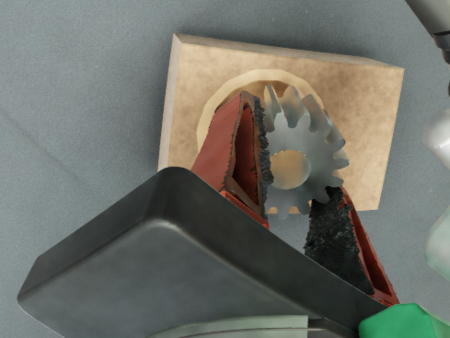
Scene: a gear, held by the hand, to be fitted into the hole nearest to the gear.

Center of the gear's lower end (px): [275, 135]
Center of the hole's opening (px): [264, 135]
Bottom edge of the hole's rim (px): [266, 187]
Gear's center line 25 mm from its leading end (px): [287, 169]
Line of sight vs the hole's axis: 24.4°
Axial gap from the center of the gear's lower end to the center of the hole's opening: 16.3 mm
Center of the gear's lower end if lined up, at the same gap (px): [276, 148]
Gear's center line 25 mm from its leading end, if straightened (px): [298, 158]
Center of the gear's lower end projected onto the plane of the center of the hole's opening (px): [263, 123]
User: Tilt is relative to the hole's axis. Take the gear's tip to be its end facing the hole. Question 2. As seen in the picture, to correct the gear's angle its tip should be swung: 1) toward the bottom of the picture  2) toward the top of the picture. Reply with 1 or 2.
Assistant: 1
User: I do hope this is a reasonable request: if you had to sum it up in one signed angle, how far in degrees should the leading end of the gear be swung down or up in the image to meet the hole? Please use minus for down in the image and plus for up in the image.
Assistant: -8.7°
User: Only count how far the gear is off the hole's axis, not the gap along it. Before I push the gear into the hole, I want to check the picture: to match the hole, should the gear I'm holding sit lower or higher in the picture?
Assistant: lower
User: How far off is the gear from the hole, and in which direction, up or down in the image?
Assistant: 5.3 mm up
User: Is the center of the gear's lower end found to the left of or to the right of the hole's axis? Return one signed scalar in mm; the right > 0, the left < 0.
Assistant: -0.3
